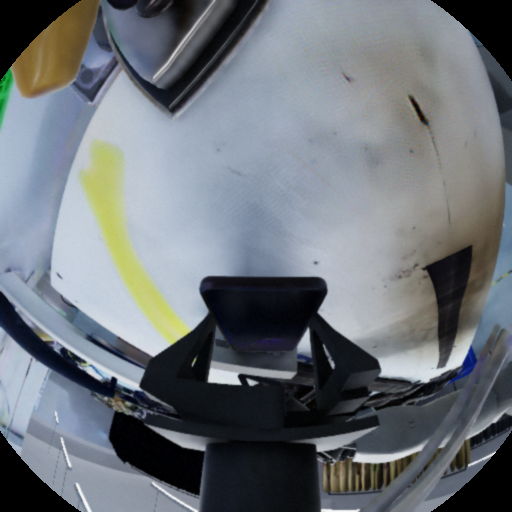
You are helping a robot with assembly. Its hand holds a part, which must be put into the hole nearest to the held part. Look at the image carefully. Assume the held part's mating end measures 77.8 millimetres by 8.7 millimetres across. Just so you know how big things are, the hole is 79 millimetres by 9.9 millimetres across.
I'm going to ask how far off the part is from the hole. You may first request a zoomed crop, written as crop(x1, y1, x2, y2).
crop(180, 210, 350, 380)
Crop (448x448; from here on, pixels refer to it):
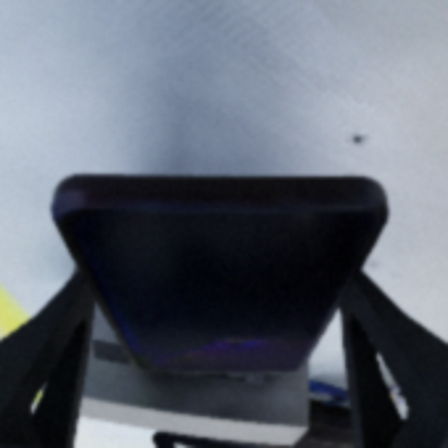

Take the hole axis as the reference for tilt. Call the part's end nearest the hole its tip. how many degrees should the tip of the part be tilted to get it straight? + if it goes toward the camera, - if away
+12°

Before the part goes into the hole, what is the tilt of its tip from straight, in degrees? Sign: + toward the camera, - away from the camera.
-12°

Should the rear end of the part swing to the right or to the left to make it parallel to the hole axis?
right

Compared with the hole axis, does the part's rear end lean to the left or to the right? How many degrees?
left, 6°

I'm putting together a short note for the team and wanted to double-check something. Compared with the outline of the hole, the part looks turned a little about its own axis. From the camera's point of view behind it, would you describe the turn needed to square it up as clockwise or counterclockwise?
Clockwise

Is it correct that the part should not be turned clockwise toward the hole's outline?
No
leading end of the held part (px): (217, 365)
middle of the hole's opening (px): (171, 362)
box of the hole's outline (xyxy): [88, 340, 253, 381]
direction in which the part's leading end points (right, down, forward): [0.02, 0.62, 0.79]
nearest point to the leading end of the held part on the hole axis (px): (173, 357)
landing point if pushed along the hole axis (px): (215, 370)
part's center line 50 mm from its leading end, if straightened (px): (237, 316)
